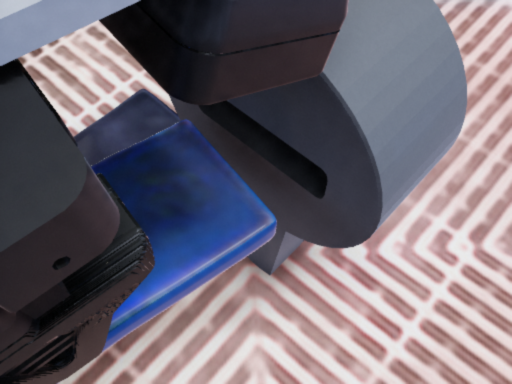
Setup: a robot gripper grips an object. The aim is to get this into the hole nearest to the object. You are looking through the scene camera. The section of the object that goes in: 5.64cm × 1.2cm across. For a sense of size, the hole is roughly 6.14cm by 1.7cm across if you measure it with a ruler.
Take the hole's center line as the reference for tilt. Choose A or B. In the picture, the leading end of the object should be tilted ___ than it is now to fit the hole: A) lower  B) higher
B
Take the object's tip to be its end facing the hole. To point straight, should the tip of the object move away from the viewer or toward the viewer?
away
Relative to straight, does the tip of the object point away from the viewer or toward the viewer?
toward
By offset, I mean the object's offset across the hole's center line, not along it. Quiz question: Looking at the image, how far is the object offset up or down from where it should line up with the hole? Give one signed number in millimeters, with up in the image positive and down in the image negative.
-3.3 mm
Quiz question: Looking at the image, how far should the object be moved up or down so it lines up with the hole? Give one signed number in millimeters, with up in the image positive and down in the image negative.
+3.3 mm
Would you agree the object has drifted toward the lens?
No
